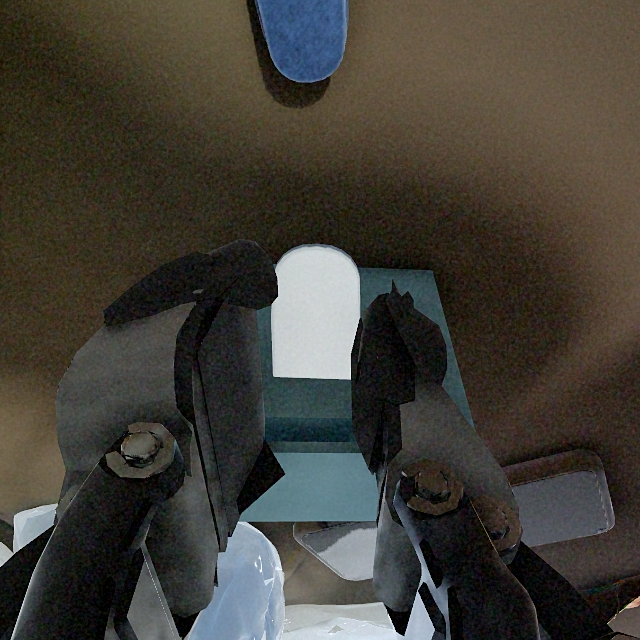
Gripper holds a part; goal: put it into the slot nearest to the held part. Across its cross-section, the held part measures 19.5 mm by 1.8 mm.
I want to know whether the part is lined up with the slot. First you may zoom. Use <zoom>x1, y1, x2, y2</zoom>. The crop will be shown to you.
<zoom>200, 150, 520, 470</zoom>
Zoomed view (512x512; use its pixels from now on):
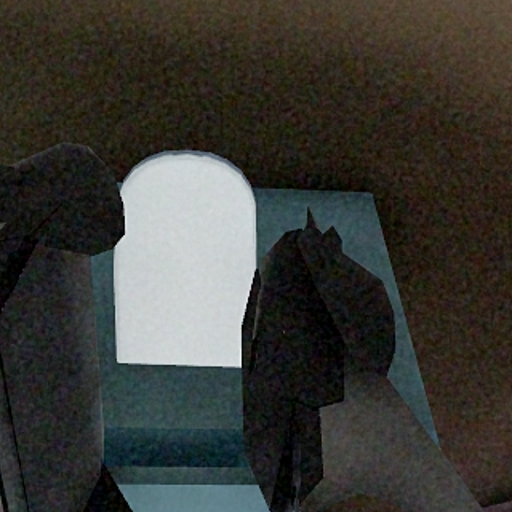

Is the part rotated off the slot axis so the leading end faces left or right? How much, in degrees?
4.8° right

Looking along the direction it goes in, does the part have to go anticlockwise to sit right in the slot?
Yes

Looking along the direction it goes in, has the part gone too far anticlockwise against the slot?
No

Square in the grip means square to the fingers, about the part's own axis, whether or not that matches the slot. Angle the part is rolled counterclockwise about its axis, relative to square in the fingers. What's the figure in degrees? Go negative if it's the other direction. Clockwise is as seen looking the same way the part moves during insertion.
0.5

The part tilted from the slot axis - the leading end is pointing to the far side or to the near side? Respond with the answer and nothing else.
near side

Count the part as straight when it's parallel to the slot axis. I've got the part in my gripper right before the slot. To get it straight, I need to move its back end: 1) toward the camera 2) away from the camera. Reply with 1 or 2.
1
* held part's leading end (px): x=183, y=361
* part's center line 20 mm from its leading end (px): x=185, y=258
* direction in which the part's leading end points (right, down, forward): [-0.02, 0.75, 0.66]
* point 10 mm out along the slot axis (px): x=178, y=411
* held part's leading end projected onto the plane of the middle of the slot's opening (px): x=170, y=448
